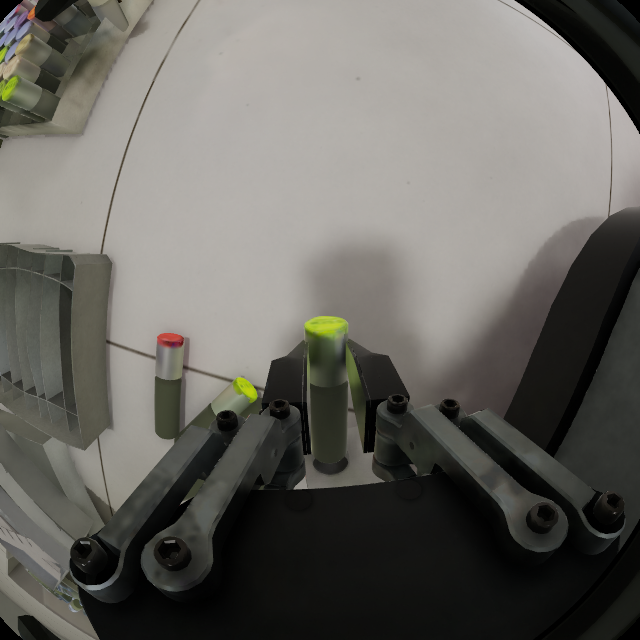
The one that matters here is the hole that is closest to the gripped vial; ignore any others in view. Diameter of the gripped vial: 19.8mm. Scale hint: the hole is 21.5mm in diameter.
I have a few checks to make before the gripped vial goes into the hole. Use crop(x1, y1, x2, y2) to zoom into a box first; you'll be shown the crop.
crop(240, 340, 420, 520)
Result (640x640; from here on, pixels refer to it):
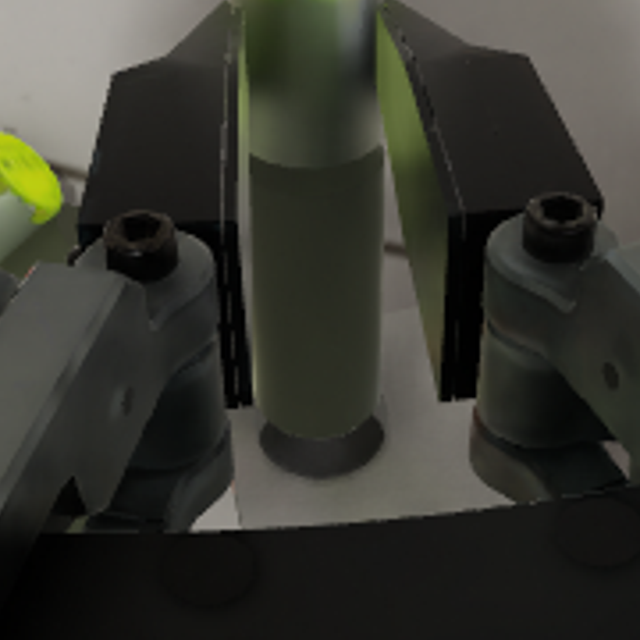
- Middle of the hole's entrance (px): x=321, y=419
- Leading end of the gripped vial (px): x=318, y=399
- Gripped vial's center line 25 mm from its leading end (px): x=315, y=279
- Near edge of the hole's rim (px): x=323, y=479
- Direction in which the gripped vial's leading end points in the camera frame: [0.03, 0.94, 0.34]
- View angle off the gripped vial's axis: 45°
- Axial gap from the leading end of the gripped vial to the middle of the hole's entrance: 3.9 mm
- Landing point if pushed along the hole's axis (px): x=318, y=410
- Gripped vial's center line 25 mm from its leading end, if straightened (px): x=314, y=318
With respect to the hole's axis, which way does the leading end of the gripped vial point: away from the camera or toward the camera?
Toward
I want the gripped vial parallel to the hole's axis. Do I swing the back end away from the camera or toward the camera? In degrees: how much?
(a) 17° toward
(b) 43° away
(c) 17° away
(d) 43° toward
a
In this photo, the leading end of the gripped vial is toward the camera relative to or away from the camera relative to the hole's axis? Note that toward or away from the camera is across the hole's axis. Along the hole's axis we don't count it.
Away
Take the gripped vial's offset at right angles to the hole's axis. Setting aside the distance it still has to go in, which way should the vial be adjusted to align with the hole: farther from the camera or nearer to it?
Nearer
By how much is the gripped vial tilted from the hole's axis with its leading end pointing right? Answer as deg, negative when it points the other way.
-1
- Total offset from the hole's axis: 1.7 mm
